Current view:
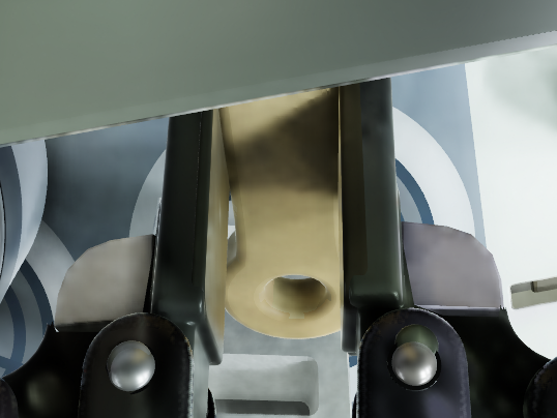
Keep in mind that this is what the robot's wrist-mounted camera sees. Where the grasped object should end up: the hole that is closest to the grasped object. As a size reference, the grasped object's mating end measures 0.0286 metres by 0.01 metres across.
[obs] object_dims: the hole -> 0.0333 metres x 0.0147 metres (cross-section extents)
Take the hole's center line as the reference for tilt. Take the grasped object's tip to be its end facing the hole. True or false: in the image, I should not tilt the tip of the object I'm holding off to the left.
False

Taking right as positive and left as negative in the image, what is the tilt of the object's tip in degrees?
7.4°

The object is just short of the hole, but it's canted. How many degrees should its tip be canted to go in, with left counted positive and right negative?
+7.4°

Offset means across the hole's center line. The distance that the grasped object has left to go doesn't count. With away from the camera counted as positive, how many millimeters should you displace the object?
-0.9 mm

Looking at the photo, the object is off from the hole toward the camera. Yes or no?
No

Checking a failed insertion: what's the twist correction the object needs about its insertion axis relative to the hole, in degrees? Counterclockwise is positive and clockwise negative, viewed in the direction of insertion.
1.6°

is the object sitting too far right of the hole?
yes

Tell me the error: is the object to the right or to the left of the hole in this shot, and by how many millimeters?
To the right, 10.4 millimeters
